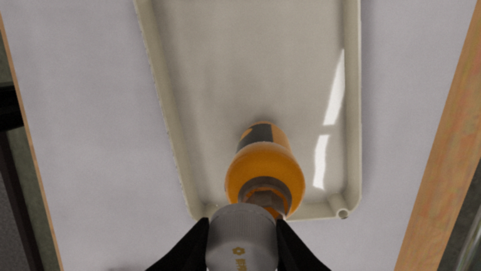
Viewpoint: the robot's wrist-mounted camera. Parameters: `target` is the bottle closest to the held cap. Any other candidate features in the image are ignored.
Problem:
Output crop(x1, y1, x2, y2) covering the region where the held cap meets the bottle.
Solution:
crop(160, 61, 370, 271)
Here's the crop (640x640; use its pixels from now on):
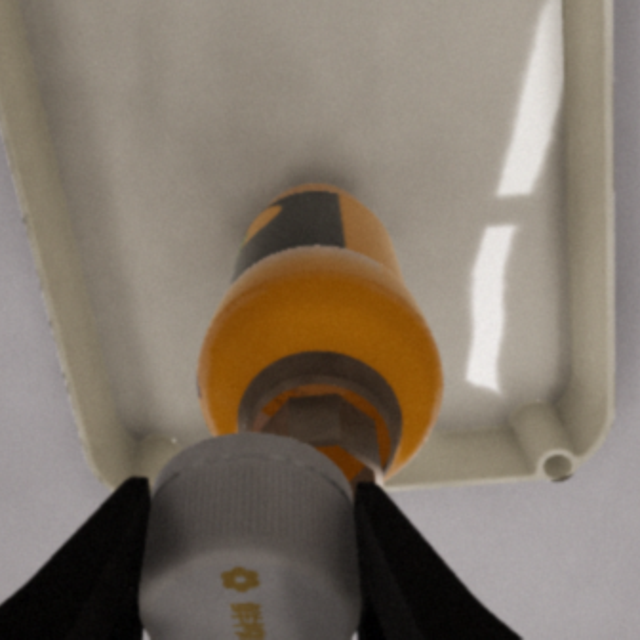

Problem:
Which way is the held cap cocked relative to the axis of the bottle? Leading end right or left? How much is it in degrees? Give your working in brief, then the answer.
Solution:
Leading end at [251, 502]
10 mm back along its center line: [250, 561]
If it were straight, that would be at [246, 549]
The difference has a component of 3.9 px right
At about 7.0 px/mm, that's 3.9 / 7.0 = 0.6 mm
Its tail end leans asin(0.6 / 10) = 3° that way, so its leading end points left
Final answer: Left, 3 deg

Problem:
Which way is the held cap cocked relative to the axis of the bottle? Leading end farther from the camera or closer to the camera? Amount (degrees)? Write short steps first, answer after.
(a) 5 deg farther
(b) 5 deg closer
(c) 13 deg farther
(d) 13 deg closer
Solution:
If it were straight, the held cap would be seen about 39° from end-on
It's seen about 52° from end-on
Its tail end leans 52 - 39 = 13° farther from the camera, so its leading end points closer to the camera
Final answer: d

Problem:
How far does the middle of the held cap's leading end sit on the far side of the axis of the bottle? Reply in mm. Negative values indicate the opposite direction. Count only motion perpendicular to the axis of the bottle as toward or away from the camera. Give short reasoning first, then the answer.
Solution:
Leading end at [251, 502], bottle at [320, 494]
Gap along the axis ≈ 24.0 mm
Pushed straight on, it lands at [261, 416]
Its miss has a component of 74.5 px closer to the camera
Scale that way ≈ 4.53 px/mm
Offset = 74.5 / 4.53 = 16.4 mm
Final answer: -16.4

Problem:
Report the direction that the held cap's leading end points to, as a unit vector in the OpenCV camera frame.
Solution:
[0.03, -0.52, 0.86]
